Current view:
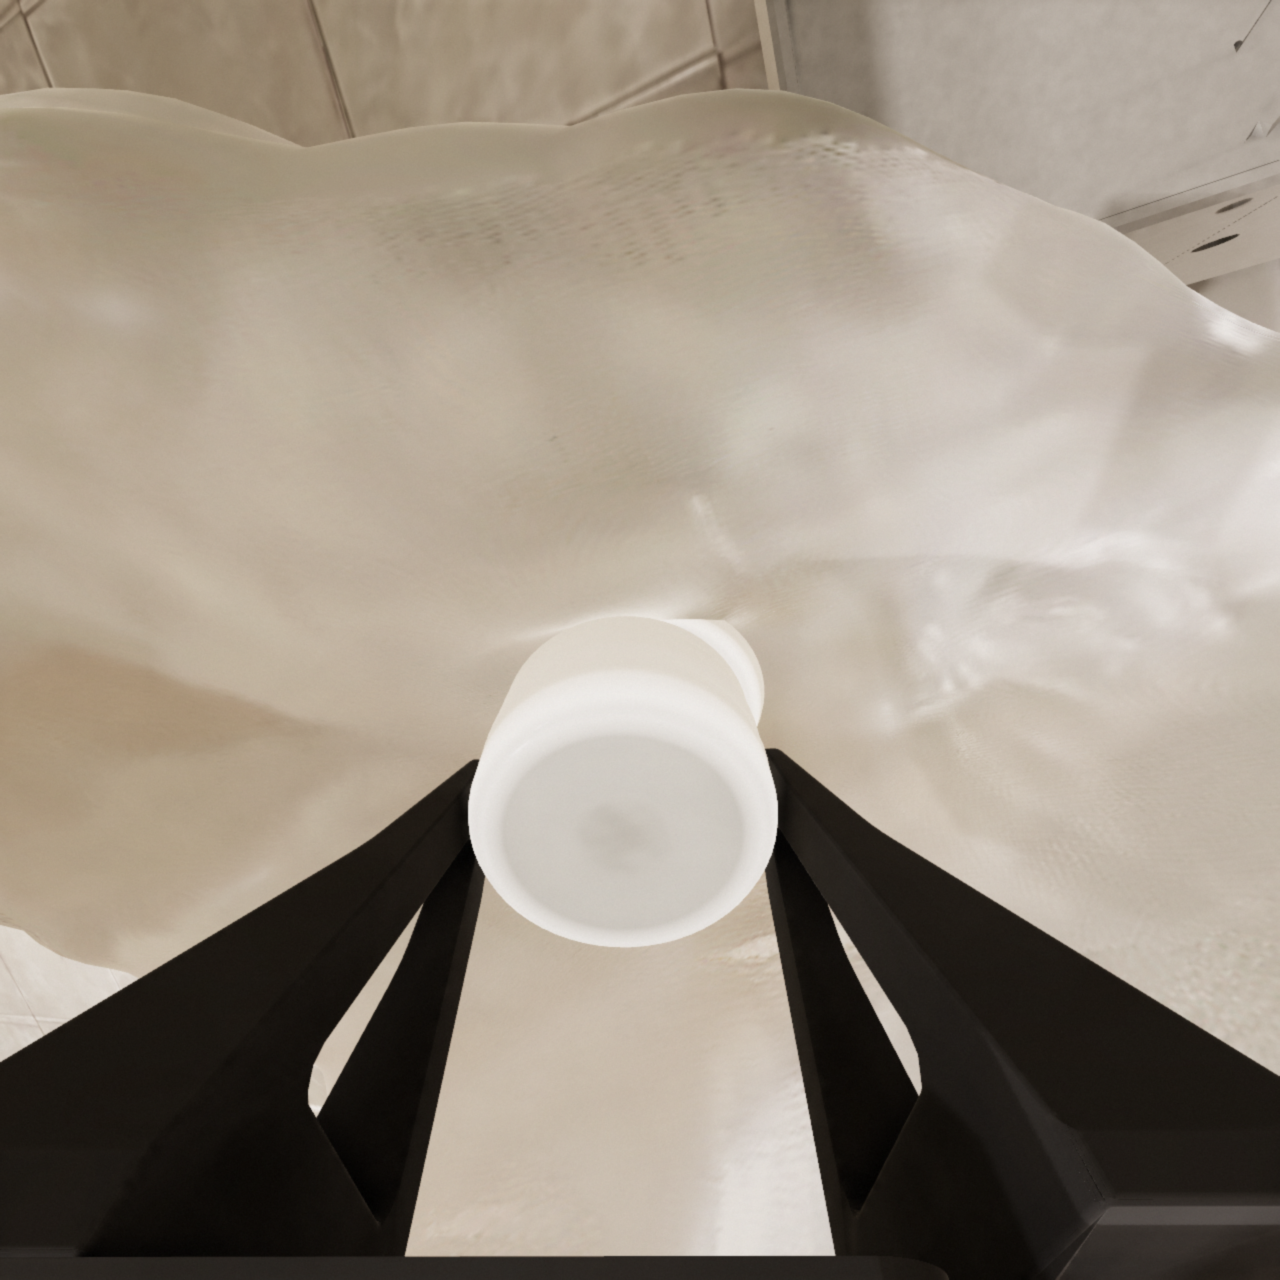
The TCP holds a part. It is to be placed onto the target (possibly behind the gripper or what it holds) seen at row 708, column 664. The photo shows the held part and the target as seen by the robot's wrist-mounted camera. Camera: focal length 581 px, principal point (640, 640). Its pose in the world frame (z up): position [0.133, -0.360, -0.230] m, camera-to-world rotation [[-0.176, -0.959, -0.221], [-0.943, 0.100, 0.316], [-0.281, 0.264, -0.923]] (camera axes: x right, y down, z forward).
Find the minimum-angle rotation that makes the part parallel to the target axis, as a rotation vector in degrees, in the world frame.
[-15, 9, 0]
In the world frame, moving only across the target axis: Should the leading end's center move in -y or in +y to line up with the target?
+y
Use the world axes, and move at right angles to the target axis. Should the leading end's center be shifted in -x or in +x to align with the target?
-x
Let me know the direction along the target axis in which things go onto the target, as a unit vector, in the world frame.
[0.00, 0.00, -1.00]
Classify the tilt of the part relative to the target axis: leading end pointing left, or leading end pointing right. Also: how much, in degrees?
left, 16°
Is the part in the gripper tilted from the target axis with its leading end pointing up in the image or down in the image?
up
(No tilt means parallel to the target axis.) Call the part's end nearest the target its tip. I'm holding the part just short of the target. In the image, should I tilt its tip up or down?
Down
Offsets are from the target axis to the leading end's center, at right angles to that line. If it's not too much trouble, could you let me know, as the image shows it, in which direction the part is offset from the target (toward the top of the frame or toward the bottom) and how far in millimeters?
Toward the top of the frame, 10.6 mm
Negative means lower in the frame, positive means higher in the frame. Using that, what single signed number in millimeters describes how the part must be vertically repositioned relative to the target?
-10.6 mm
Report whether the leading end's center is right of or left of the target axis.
right
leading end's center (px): (626, 731)
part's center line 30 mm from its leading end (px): (623, 821)
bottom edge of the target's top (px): (663, 786)
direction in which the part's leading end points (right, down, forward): [0.00, -0.37, 0.93]
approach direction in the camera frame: [0.28, -0.26, 0.92]
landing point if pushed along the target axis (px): (669, 674)
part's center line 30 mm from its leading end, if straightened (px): (573, 803)
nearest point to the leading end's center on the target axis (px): (621, 774)
